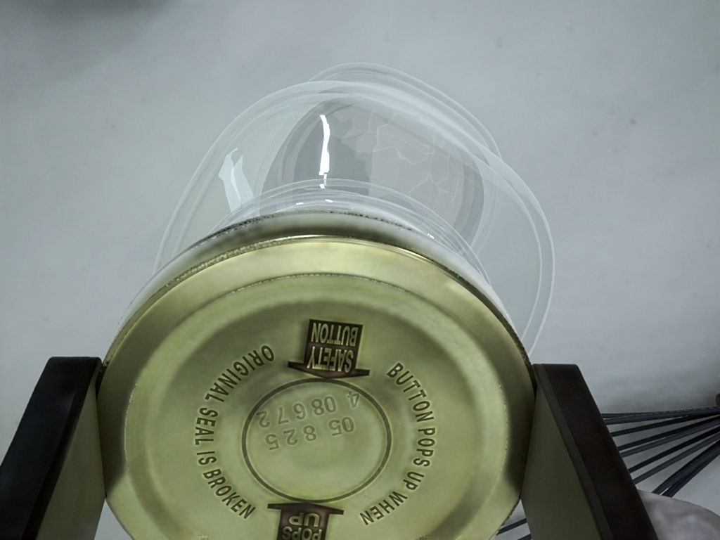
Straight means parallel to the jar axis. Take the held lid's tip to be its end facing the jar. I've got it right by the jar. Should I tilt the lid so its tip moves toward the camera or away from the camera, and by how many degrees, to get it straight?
Tip away from the camera, 6°
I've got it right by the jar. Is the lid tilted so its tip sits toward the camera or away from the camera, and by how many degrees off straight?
Tip toward the camera, 6°
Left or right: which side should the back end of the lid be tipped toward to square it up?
Left
